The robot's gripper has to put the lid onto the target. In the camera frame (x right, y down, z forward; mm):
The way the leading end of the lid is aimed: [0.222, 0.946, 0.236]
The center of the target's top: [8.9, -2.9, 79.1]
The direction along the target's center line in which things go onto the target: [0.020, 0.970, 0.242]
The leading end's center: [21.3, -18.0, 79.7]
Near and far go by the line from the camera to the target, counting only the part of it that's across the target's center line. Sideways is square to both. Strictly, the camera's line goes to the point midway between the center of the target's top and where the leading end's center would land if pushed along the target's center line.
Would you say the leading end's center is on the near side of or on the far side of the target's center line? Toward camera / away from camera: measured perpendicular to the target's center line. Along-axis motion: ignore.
far side
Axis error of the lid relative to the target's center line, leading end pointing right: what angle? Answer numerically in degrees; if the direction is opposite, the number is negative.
+11
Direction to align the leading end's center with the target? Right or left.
left
